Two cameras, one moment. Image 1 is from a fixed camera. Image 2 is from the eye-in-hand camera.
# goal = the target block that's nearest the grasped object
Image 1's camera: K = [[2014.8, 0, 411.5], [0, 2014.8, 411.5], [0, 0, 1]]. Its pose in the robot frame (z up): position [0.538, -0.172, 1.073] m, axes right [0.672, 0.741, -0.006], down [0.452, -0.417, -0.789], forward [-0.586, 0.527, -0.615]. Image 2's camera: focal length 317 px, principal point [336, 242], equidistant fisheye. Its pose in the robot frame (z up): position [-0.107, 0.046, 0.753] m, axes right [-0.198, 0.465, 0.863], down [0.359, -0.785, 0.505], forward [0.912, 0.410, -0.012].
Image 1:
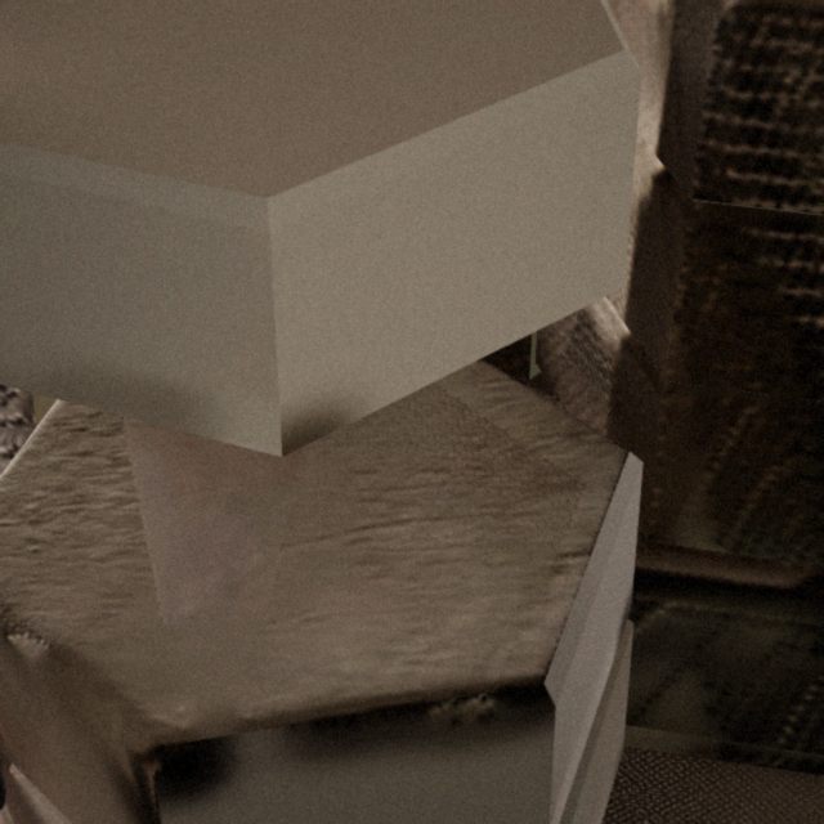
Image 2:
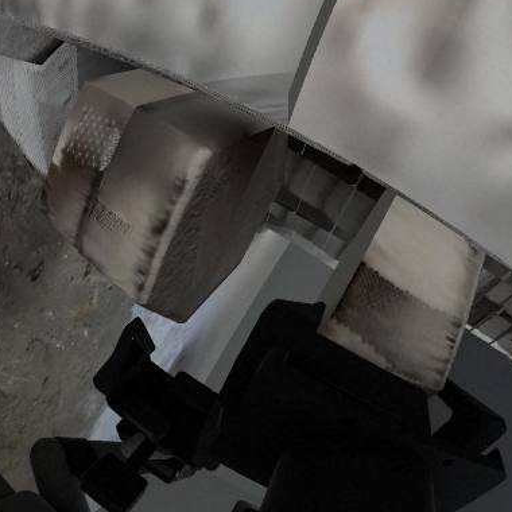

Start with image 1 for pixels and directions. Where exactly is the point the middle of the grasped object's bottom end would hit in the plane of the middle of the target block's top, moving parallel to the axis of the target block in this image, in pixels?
[261, 481]

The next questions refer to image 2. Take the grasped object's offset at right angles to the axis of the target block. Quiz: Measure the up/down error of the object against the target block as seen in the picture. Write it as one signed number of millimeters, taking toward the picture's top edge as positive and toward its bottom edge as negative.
+2 mm

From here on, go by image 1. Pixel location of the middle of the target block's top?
[296, 499]

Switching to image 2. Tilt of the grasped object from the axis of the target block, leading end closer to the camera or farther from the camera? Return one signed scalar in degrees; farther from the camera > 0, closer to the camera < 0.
-1

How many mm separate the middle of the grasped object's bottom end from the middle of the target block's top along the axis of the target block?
102 mm

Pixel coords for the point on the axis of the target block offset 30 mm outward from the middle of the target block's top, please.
[257, 244]

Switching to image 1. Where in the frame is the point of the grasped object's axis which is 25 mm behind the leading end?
[238, 133]

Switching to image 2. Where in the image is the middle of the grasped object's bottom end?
[330, 285]

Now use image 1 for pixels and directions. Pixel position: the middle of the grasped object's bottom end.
[242, 208]

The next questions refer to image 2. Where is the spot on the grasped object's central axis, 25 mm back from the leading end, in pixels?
[356, 301]

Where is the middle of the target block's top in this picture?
[230, 227]

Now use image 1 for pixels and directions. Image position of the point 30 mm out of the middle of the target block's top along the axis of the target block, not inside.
[292, 424]

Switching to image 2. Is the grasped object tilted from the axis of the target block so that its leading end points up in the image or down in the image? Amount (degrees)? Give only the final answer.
1° up

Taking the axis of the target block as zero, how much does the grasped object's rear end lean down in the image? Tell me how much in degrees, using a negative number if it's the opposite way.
1

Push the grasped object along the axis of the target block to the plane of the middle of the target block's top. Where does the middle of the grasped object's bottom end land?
[226, 223]

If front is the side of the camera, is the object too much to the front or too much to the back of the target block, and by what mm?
Too much to the front, 15 mm.

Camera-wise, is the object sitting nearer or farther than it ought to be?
nearer

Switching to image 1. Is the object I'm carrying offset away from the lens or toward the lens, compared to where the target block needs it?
It's offset away from the lens.

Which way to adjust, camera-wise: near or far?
Near.
